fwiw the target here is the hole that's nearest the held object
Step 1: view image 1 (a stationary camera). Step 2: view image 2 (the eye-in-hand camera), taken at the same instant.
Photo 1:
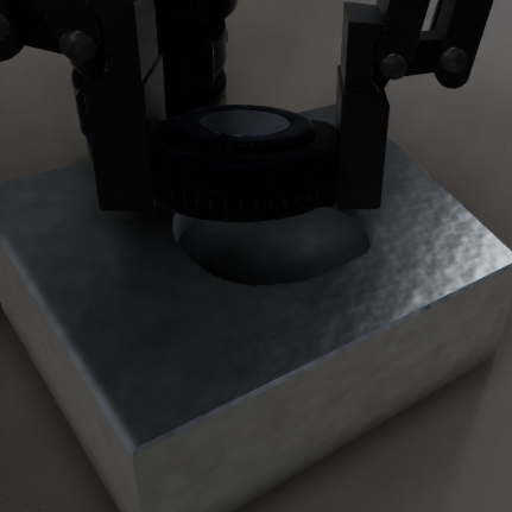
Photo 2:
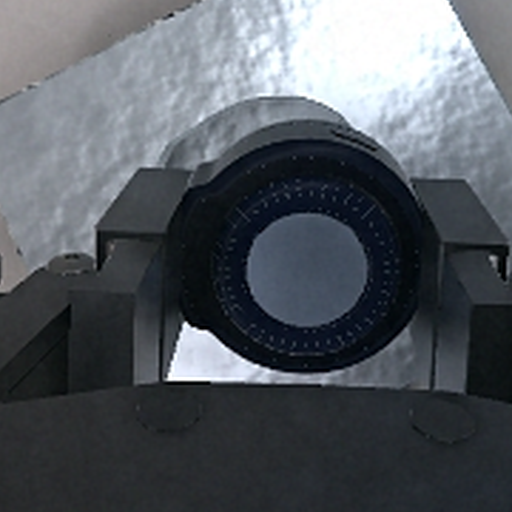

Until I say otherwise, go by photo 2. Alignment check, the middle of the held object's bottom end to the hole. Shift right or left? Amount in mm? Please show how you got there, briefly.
Leading end at (299, 227), hole at (267, 210)
Gap along the axis ≈ 6.4 mm
Pushed straight in, it lands at (300, 221)
Its miss has a component of 32.2 px right
Scale that way ≈ 7.26 px/mm
Offset = 32.2 / 7.26 = 4.4 mm
Final answer: 4.4 mm left
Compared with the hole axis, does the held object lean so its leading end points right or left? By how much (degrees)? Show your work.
Leading end at (299, 227)
10 mm back along its center line: (299, 261)
If it were straight, that would be at (298, 236)
The difference has a component of 1.1 px right
At about 8.59 px/mm, that's 1.1 / 8.59 = 0.1 mm
Its back end leans asin(0.1 / 10) = 1° that way, so its leading end points left
Final answer: 1 degree left
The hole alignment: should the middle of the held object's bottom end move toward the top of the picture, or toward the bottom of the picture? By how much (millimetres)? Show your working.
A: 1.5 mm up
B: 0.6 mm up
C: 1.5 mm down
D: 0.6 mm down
Leading end at (299, 227), hole at (267, 210)
Gap along the axis ≈ 6.4 mm
Pushed straight in, it lands at (300, 221)
Its miss has a component of 11.3 px toward the bottom of the picture
Scale that way ≈ 7.44 px/mm
Offset = 11.3 / 7.44 = 1.5 mm
Final answer: A
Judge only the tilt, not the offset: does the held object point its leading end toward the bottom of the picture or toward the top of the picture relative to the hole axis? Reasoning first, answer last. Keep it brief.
Leading end at (299, 227)
10 mm back along its center line: (299, 261)
If it were straight, that would be at (298, 236)
The difference has a component of 26.1 px toward the bottom of the picture
At about 8.85 px/mm, that's 26.1 / 8.85 = 2.9 mm
Its back end leans asin(2.9 / 10) = 17° that way, so its leading end points toward the top of the picture
Final answer: up
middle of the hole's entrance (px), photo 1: (279, 220)
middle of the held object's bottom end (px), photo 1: (252, 188)
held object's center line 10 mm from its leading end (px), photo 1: (252, 134)
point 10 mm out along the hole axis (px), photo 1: (280, 178)
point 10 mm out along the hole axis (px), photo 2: (263, 217)
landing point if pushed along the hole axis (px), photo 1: (252, 215)
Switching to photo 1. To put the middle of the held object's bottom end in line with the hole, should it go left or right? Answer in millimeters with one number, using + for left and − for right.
-4.5
